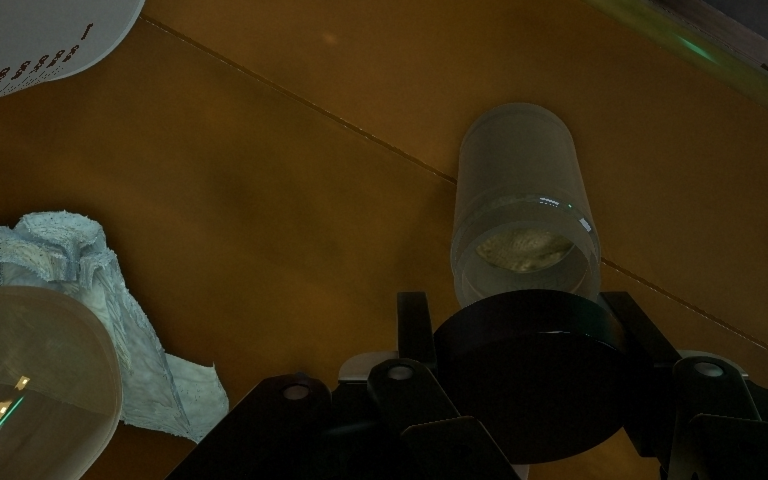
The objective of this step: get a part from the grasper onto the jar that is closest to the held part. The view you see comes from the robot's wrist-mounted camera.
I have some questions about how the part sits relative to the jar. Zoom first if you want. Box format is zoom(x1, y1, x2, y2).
zoom(240, 20, 700, 480)
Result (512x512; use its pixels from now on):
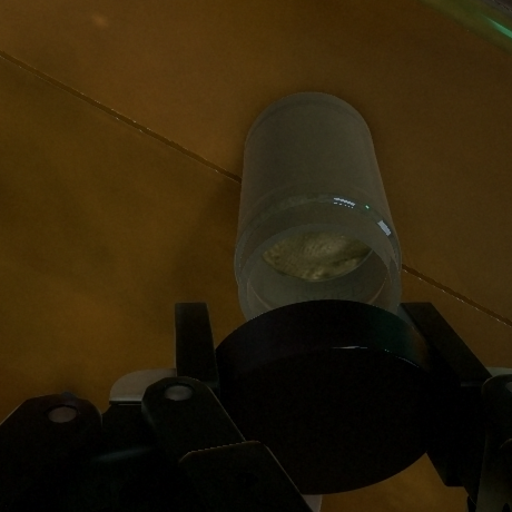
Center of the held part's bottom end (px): (314, 379)
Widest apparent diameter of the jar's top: 164 px
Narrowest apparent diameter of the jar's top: 131 px
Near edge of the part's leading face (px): (310, 299)
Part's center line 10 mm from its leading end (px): (323, 420)
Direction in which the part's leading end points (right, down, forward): [0.00, -0.63, 0.77]
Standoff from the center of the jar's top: 36.7 mm
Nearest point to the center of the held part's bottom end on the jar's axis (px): (326, 395)
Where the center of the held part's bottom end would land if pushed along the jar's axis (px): (308, 279)
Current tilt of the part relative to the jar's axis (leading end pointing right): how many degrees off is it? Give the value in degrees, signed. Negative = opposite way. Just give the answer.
-6
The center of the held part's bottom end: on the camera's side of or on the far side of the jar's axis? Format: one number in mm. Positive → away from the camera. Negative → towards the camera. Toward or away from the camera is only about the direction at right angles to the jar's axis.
-4.3
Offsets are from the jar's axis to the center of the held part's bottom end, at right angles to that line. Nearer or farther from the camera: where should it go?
farther
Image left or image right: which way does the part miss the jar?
Image left
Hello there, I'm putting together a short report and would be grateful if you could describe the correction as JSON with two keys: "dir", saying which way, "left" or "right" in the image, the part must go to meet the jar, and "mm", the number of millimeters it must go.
{"dir": "right", "mm": 2.1}
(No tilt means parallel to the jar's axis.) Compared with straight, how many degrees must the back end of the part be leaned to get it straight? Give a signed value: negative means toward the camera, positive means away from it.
-10°
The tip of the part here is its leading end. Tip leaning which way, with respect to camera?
Toward the camera.
